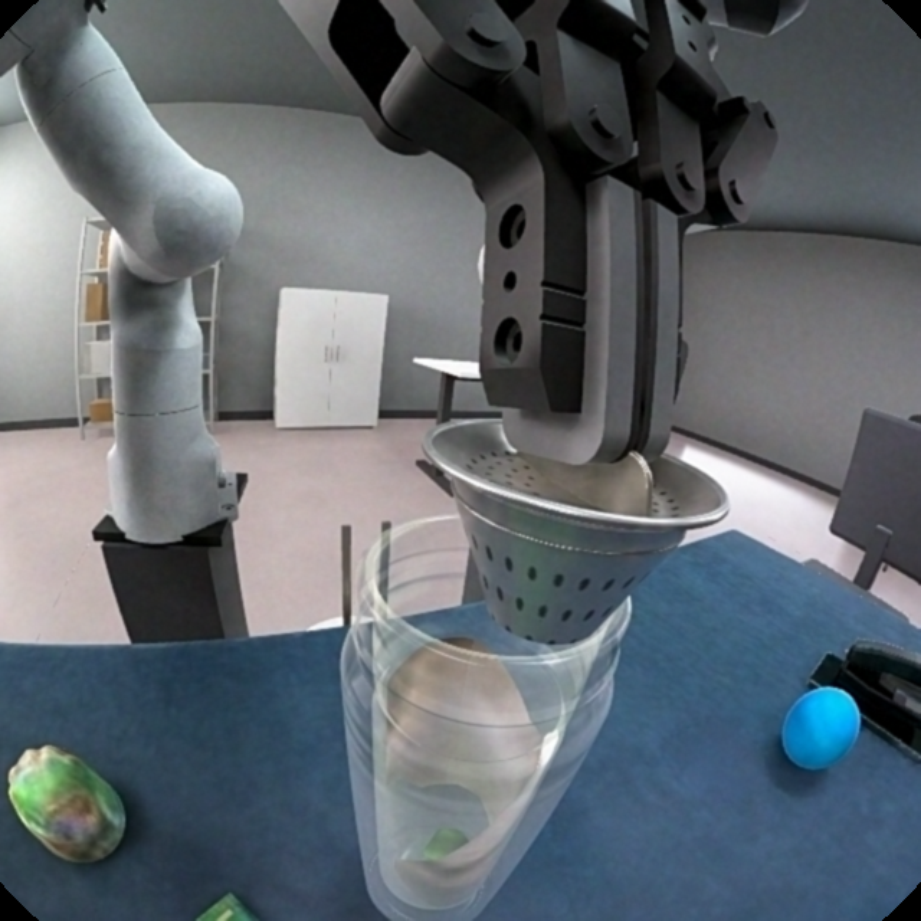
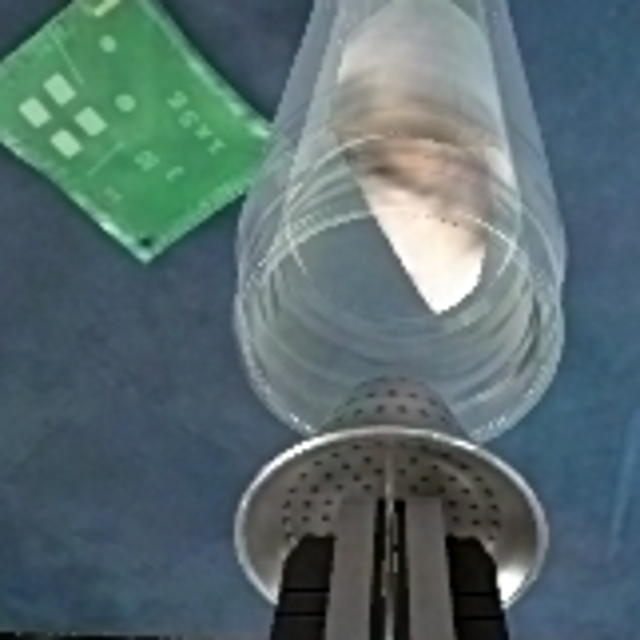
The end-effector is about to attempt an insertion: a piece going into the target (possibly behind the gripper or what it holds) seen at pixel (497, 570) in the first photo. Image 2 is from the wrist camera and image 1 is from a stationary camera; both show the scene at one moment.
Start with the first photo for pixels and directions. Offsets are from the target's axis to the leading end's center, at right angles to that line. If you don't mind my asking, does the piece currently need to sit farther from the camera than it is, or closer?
farther
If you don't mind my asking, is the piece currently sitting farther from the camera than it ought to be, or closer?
closer
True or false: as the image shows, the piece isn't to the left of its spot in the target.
True
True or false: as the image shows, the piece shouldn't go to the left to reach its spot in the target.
False
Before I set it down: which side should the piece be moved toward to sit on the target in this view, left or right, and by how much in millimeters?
Left, 10 millimeters
